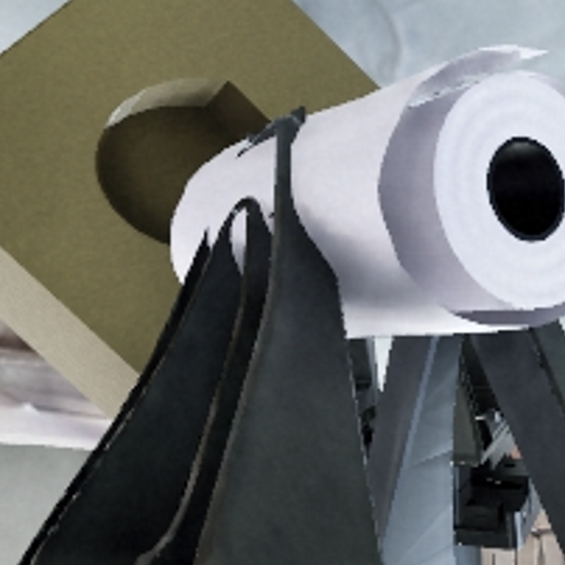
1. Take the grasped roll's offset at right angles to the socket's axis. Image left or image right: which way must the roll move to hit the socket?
Image left
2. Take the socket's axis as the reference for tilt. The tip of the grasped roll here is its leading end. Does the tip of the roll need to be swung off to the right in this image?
Yes.
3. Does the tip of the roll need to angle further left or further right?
Further right
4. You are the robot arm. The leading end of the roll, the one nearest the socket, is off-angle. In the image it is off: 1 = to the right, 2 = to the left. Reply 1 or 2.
2
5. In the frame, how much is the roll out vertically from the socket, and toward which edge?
21.6 mm, toward the bottom edge
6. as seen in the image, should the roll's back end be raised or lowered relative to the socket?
it should be raised.
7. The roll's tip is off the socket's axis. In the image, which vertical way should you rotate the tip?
Down
